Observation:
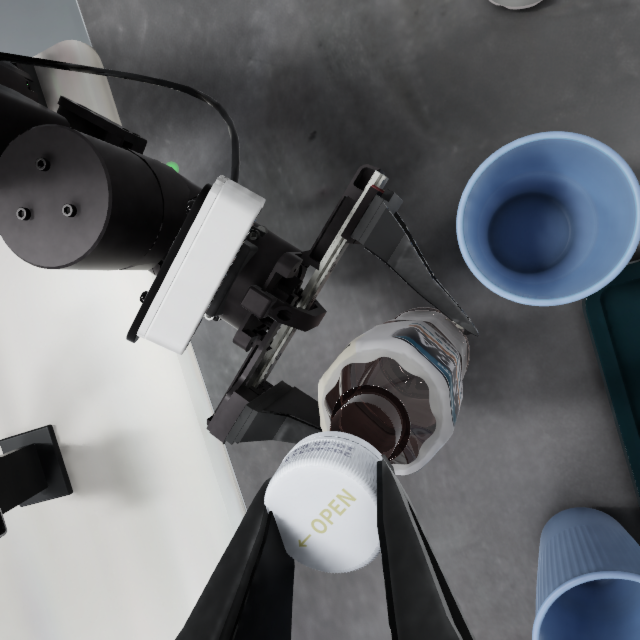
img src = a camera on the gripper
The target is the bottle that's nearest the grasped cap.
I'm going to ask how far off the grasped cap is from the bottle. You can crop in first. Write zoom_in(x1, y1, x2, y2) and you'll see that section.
zoom_in(230, 340, 500, 610)
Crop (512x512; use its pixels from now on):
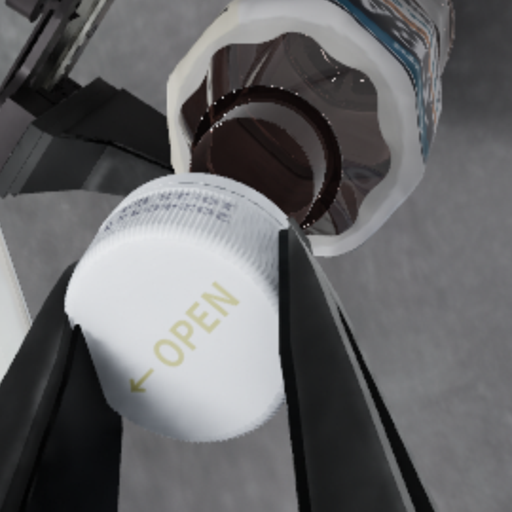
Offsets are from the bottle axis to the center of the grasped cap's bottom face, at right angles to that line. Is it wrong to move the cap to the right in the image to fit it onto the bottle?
Yes
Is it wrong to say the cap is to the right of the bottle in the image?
No
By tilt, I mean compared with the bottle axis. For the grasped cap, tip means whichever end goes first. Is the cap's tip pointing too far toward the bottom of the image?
No
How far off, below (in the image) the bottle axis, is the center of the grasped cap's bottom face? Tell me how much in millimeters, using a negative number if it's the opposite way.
-5
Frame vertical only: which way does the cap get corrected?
Toward the bottom
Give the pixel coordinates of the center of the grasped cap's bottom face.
(205, 274)
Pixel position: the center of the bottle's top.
(250, 181)
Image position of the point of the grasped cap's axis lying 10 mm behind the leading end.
(187, 316)
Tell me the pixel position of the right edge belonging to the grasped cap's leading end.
(317, 286)
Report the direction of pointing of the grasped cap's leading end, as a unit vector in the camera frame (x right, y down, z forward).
[0.27, -0.24, 0.93]
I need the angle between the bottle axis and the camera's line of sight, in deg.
22
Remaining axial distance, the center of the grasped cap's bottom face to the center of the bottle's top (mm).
55 mm
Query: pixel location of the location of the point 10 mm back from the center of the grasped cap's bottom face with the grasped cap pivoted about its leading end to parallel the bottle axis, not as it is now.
(185, 305)
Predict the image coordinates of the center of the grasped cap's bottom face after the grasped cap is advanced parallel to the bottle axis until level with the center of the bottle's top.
(283, 160)
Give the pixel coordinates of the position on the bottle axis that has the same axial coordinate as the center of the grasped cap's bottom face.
(161, 301)
